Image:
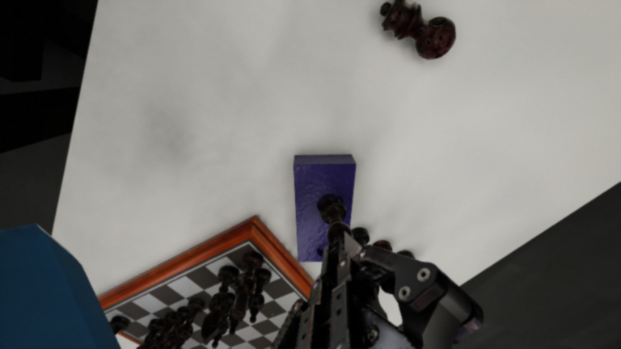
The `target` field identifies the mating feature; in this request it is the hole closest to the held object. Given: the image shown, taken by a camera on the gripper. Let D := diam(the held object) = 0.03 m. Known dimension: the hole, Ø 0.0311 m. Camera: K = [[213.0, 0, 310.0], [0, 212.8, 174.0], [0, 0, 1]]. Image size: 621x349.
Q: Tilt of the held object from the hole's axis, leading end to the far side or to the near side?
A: far side
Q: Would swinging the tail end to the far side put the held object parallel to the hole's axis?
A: yes
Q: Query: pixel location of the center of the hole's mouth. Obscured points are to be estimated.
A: [330, 204]
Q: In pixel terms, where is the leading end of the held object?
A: [332, 209]
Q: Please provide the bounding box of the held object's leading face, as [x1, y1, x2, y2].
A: [319, 197, 345, 220]
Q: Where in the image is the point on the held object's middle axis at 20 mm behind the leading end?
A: [335, 219]
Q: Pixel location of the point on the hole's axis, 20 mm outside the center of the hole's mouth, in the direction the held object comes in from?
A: [332, 215]
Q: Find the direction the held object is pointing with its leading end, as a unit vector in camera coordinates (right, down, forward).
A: [-0.03, -0.37, 0.93]
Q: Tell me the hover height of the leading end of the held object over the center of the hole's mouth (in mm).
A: 8.1
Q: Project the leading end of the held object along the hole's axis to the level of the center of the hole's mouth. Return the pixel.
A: [331, 205]
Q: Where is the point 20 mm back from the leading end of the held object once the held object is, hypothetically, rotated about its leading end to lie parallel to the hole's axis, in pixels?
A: [334, 220]
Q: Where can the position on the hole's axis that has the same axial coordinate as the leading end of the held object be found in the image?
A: [331, 209]
